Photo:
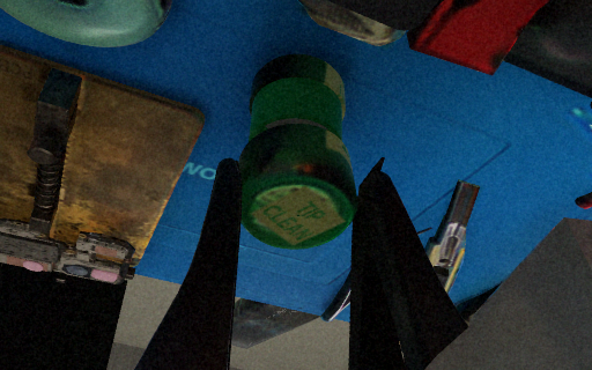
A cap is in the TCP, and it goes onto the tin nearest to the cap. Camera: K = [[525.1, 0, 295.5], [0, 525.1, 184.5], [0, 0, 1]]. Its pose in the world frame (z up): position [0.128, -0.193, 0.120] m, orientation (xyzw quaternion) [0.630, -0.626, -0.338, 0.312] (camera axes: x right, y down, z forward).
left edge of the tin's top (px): (247, 144)
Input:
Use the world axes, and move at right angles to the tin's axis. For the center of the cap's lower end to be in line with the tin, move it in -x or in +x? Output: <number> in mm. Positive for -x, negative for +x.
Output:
2.1
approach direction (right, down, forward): [0.04, -0.82, 0.58]
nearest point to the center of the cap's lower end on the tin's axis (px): (294, 172)
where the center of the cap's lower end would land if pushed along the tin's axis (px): (295, 142)
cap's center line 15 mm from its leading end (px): (297, 209)
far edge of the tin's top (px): (294, 175)
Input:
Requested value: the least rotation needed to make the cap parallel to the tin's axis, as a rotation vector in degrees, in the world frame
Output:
[-5, -10, 0]
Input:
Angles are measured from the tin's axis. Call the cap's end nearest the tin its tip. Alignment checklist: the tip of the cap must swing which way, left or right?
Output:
right
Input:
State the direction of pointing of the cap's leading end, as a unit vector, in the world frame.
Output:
[-0.17, 0.09, -0.98]
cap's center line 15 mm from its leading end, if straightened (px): (292, 215)
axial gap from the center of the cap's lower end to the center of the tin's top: 8.8 mm
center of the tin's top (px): (295, 147)
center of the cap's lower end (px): (294, 167)
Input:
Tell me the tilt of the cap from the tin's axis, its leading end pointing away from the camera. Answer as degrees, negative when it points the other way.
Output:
10
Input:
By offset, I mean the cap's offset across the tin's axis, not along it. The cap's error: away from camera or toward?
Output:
Toward the camera.
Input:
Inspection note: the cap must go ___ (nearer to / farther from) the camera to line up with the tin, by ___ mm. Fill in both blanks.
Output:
Farther from, 2.1 mm
